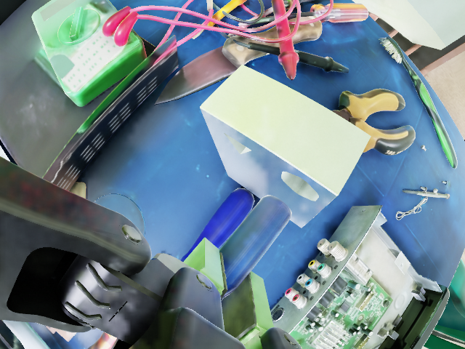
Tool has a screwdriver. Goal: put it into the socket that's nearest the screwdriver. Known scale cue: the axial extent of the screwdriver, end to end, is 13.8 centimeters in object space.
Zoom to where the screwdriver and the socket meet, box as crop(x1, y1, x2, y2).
crop(180, 110, 350, 280)
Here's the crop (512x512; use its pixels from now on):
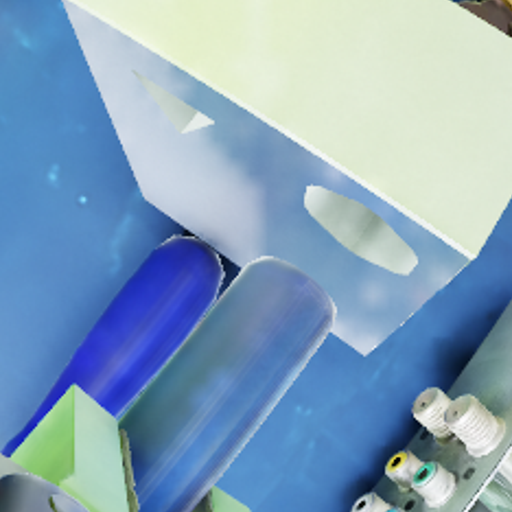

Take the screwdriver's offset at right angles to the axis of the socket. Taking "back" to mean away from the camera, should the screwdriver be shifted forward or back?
forward

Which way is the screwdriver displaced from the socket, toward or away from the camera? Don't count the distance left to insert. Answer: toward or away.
away

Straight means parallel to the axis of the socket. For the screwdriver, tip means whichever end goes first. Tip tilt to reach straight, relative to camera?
8° toward the camera.
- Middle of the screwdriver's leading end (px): (300, 283)
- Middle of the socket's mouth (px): (358, 231)
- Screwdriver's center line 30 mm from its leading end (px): (169, 450)
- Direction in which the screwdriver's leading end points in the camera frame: [0.63, -0.71, 0.33]
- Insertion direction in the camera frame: [0.62, -0.76, 0.20]
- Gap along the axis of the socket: 9.9 mm
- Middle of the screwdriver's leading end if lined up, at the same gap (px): (319, 287)
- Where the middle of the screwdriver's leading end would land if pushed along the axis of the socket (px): (338, 229)
